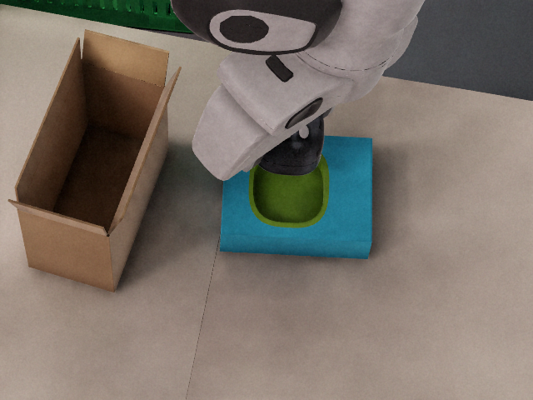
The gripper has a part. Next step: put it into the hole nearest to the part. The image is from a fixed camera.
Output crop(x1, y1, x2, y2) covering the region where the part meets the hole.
crop(160, 40, 380, 260)
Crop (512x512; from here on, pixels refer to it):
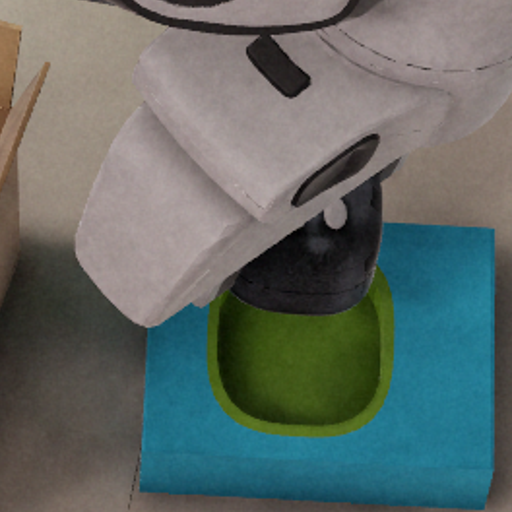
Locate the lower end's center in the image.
(295, 241)
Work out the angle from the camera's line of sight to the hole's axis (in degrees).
28 deg
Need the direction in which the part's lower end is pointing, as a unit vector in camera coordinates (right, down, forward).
[-0.11, 0.60, 0.79]
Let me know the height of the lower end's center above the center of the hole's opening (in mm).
29.0 mm
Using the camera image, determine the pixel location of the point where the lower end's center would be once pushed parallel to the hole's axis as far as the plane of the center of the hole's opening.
(289, 282)
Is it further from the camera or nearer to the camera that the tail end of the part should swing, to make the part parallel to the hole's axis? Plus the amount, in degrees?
nearer, 10 deg
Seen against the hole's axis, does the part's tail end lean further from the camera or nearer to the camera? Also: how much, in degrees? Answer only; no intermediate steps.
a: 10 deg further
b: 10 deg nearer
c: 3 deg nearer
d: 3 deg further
a
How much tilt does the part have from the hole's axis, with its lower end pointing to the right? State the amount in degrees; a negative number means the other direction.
-2
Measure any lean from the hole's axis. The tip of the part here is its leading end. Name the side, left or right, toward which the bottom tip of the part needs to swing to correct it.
right
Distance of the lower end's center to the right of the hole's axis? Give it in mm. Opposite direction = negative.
-6.1
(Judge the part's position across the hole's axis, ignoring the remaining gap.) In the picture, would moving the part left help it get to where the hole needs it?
No
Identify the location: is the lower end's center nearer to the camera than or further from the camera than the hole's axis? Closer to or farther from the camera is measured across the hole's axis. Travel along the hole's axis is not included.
further
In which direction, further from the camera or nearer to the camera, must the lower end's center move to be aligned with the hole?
nearer
